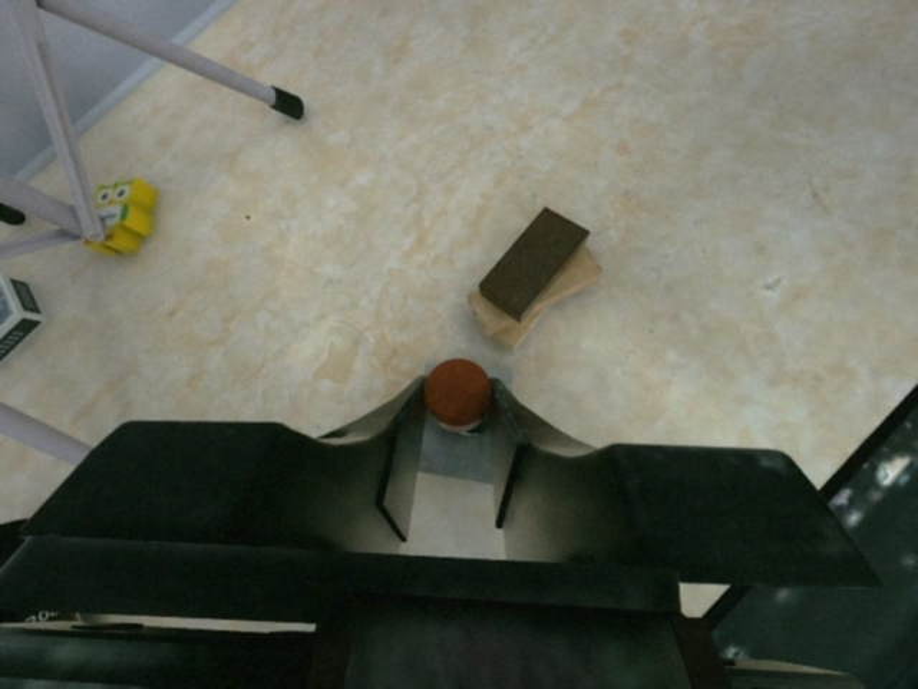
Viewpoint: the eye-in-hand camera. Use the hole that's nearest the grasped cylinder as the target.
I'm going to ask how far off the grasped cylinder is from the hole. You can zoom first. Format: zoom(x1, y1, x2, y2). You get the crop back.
zoom(380, 330, 530, 480)
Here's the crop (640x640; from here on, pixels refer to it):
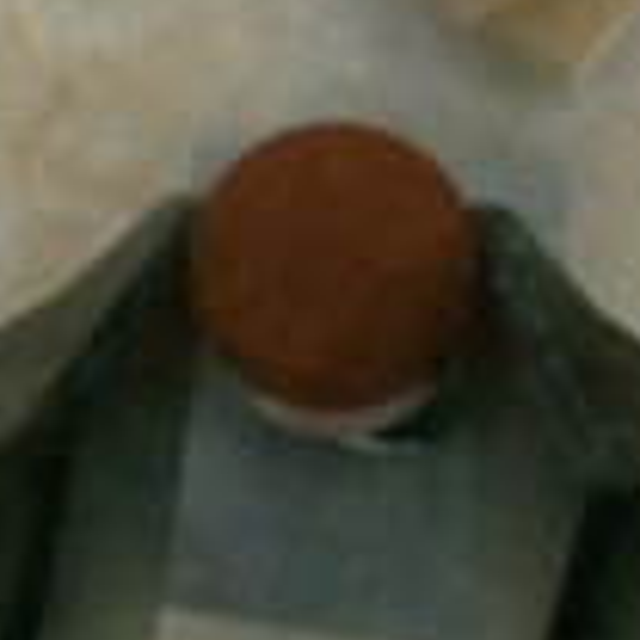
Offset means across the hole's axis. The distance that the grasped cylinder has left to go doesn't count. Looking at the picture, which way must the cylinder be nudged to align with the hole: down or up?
Down
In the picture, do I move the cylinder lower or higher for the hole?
Move it lower in the picture.
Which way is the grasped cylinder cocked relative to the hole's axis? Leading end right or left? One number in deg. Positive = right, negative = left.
-9
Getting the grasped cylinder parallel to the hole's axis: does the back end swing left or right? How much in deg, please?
9° left
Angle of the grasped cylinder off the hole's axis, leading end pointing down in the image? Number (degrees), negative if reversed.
7
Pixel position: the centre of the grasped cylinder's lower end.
[337, 312]
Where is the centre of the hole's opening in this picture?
[382, 324]
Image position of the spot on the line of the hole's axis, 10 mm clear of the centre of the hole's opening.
[370, 321]
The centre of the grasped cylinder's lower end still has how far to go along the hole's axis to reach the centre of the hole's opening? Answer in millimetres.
Unclear from nearly end-on: about 0 to 12 mm. A look from the side would settle it.
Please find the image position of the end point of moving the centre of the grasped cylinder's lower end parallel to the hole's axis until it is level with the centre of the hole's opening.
[349, 315]
